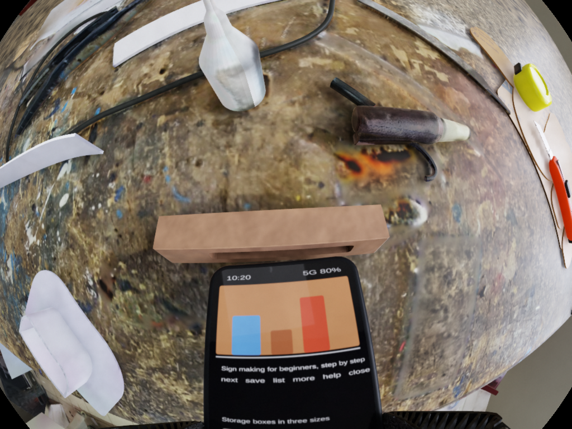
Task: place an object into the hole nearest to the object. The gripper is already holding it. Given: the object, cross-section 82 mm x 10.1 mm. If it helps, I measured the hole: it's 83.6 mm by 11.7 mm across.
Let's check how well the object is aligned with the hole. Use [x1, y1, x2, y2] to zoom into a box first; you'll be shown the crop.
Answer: [190, 169, 450, 429]
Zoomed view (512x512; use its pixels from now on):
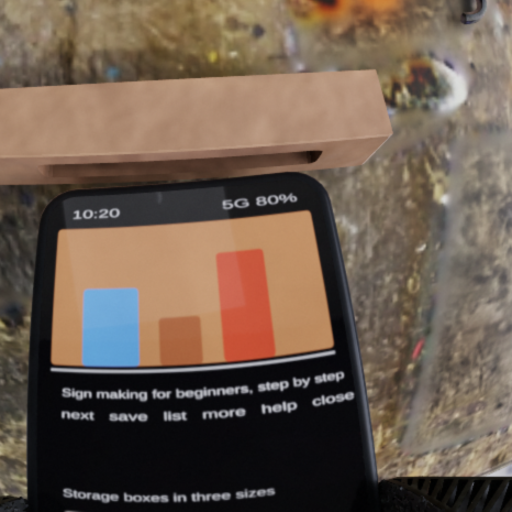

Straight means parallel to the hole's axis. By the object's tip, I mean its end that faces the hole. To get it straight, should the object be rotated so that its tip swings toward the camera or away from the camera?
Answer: Toward the camera

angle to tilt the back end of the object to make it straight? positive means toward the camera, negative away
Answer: -10.7°

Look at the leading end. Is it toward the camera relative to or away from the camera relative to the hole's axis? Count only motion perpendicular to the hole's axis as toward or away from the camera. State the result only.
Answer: away

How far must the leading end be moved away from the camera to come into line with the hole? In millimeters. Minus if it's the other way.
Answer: -2

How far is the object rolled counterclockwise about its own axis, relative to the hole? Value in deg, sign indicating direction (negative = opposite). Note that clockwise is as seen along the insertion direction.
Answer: 3.7

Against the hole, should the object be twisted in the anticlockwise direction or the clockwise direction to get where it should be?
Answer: clockwise

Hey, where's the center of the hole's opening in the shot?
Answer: (179, 166)

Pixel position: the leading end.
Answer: (181, 187)

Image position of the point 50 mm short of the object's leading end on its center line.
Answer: (191, 363)

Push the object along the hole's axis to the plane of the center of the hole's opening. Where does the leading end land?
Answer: (180, 168)
